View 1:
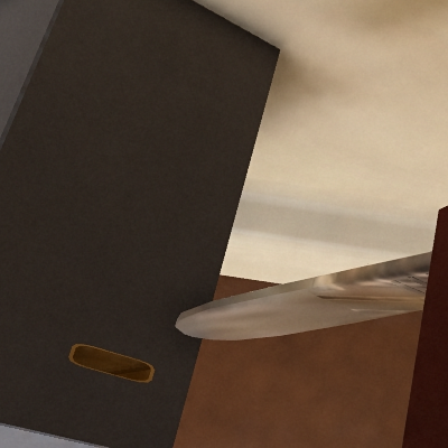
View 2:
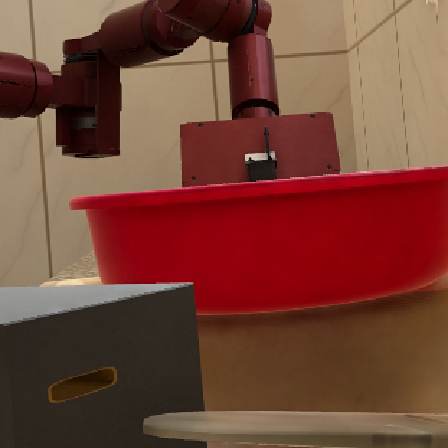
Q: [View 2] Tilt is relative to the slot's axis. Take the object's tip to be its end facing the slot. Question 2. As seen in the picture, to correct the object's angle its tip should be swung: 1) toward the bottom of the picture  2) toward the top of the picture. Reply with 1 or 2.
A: 2
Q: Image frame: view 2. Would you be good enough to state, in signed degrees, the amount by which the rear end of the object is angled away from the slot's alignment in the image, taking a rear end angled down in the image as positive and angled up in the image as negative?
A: -2°
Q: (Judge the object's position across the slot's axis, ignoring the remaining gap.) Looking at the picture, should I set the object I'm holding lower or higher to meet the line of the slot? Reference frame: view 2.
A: higher
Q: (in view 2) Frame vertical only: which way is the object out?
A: Toward the bottom
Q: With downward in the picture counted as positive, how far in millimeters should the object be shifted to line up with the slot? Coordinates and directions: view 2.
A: -5.0 mm
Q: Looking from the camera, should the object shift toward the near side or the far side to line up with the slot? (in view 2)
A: Far side
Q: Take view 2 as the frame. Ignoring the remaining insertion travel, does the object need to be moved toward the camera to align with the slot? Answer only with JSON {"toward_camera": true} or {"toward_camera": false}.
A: {"toward_camera": false}
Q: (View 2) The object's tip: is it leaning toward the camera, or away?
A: toward
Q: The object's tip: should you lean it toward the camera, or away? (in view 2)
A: away
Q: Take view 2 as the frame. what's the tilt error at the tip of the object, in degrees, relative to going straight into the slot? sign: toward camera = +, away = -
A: +3°
